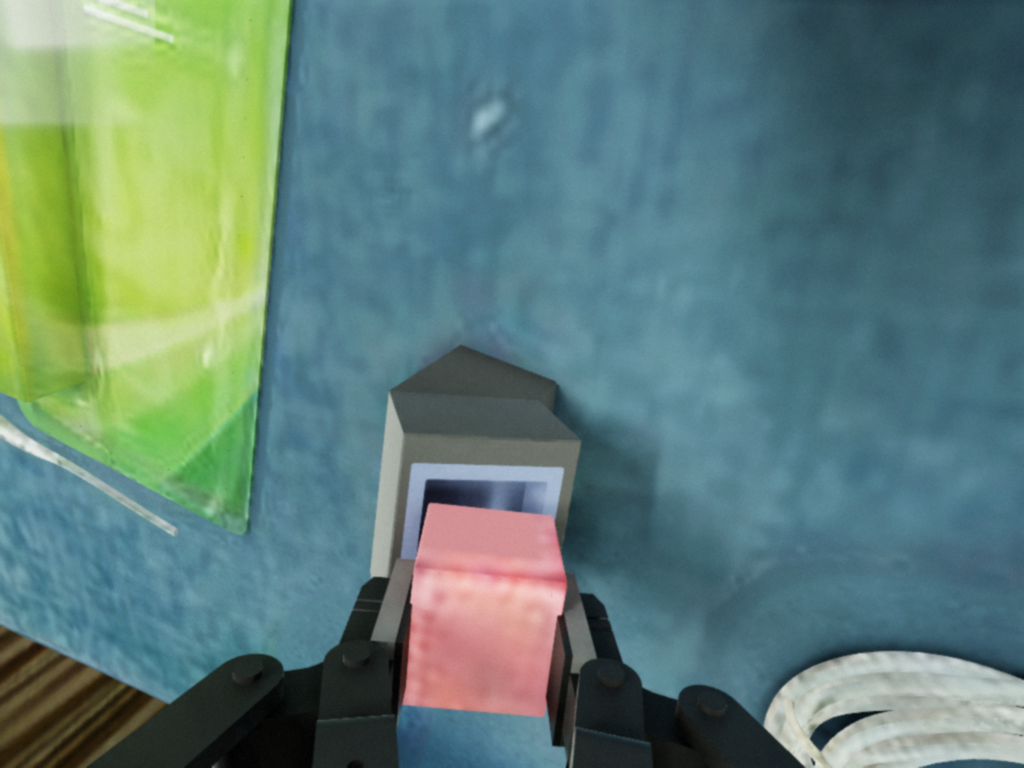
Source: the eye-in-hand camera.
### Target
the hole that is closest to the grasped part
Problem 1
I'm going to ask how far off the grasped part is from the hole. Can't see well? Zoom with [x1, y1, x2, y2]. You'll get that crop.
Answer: [320, 430, 590, 700]
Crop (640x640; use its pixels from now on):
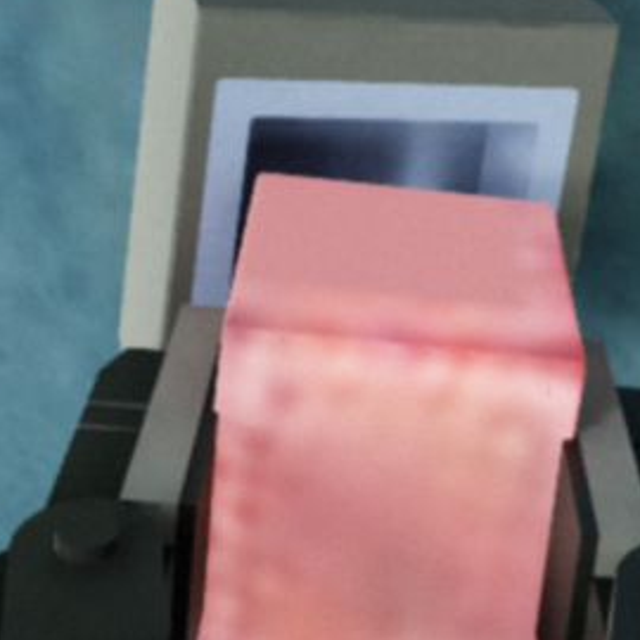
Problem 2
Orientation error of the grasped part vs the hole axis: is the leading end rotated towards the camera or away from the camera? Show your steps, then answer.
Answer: Leading end at [388, 325]
30 mm back along its center line: [383, 486]
If it were straight, that would be at [458, 488]
The difference has a component of 29.1 px towards the camera
At about 8.06 px/mm, that's 29.1 / 8.06 = 3.6 mm
Its tail end leans asin(3.6 / 30) = 7° that way, so its leading end points away from the camera
Answer: Away
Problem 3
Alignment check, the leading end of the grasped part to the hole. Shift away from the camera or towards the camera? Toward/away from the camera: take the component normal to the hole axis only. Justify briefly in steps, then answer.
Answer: Leading end at [388, 325], hole at [378, 261]
Gap along the axis ≈ 6.3 mm
Pushed straight in, it lands at [375, 297]
Its miss has a component of 31.0 px away from the camera
Scale that way ≈ 6.98 px/mm
Offset = 31.0 / 6.98 = 4.4 mm
Answer: Towards
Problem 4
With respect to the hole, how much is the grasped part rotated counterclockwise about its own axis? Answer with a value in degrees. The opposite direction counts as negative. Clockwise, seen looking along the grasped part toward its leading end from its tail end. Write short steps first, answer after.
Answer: Across its leading end, its midline runs from [243, 310] to [531, 339]
Matched to the hole, that would run from [243, 308] to [530, 342]
So it's rolled about 1° counterclockwise
Answer: 1
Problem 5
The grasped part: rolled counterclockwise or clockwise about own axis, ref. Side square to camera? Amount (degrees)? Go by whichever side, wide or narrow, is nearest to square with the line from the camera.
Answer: 6° clockwise
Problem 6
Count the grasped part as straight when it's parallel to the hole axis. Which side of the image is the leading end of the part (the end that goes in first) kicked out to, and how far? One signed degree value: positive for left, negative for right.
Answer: -13°
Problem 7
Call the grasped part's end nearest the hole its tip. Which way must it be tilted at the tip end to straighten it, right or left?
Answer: left
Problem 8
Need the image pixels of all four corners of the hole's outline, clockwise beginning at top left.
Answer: [250, 116], [540, 122], [493, 392], [215, 402]
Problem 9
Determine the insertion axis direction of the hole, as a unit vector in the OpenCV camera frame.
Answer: [-0.28, -0.27, 0.92]
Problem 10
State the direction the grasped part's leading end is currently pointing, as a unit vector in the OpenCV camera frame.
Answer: [-0.03, -0.25, 0.97]
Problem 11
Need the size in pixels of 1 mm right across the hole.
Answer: 8.3
